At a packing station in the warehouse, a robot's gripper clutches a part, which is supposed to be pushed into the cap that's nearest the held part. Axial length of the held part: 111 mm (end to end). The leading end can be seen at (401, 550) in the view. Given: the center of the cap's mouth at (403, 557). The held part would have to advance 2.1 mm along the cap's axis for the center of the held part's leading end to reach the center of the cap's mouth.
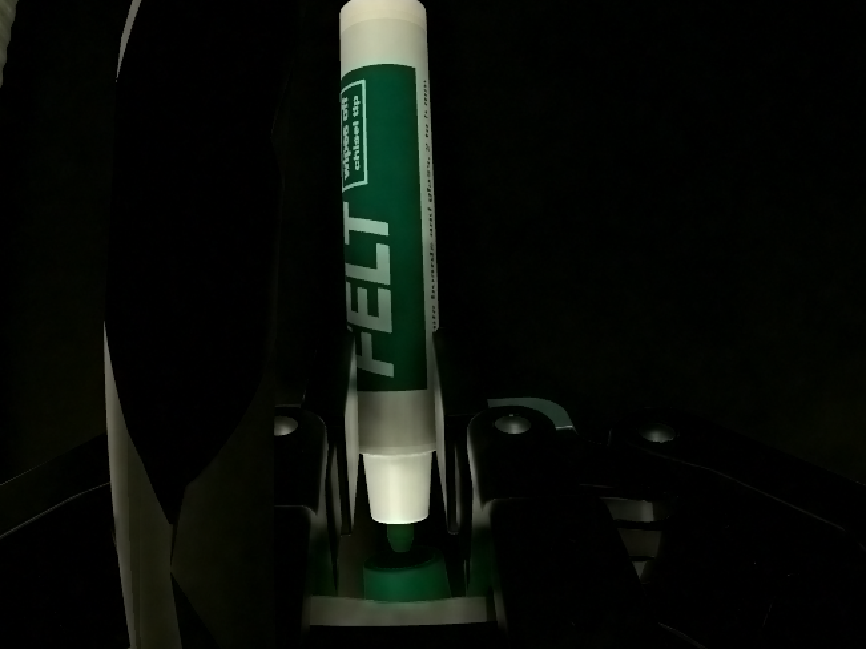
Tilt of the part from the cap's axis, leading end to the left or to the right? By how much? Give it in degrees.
Left, 5°
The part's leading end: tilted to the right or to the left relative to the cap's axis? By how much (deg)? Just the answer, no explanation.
Left, 5°
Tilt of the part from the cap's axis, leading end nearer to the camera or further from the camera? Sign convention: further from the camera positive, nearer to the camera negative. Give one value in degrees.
1
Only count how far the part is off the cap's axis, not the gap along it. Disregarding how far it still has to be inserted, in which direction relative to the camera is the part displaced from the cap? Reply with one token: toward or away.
toward
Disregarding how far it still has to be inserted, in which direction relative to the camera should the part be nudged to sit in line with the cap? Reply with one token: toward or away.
away
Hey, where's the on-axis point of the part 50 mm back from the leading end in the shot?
(391, 297)
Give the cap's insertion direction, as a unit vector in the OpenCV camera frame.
[0.12, 0.98, -0.16]
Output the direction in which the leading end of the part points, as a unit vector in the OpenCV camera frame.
[0.04, 0.99, -0.15]
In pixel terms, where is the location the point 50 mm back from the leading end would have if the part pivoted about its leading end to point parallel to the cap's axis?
(371, 299)
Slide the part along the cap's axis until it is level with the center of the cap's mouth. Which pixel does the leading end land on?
(402, 560)
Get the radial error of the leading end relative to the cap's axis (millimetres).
2.1 mm
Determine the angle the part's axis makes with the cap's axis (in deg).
5°
